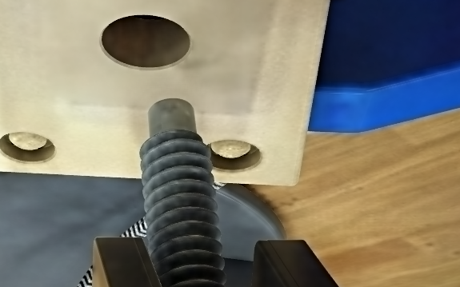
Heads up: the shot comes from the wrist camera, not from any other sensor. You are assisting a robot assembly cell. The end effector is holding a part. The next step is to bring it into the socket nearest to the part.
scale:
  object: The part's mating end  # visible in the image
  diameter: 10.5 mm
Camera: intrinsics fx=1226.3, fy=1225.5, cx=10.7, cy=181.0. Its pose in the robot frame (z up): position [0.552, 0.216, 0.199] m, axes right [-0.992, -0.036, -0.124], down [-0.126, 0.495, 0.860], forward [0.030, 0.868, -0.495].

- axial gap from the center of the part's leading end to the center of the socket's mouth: 8.2 mm
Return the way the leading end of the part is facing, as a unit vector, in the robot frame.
[0.14, 0.04, -0.99]
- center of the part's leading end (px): (170, 110)
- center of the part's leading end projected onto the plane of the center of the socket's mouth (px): (173, 68)
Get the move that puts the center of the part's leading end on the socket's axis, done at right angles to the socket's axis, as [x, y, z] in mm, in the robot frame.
[5.3, -5.8, 0.0]
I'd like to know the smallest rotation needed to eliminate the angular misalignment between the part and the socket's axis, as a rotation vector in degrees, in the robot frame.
[-2, 8, 0]
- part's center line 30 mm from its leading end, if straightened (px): (158, 278)
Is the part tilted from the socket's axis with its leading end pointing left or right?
left
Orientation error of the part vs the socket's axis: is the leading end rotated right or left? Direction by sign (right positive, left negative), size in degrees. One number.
-8
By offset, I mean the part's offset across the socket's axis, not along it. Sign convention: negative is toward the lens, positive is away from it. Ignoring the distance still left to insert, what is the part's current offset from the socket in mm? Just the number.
6.3
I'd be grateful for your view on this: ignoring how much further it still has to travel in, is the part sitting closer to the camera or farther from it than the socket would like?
farther
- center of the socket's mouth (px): (145, 43)
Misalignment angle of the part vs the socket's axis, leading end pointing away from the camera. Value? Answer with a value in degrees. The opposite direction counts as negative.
2
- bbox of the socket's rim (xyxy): [101, 15, 190, 69]
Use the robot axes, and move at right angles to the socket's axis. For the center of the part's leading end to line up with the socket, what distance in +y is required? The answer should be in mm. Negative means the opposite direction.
-5.8
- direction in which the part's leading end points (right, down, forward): [-0.02, -0.85, 0.53]
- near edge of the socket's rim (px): (147, 15)
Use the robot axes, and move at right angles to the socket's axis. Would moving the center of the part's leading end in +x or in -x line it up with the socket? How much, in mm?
+x, 5.3 mm
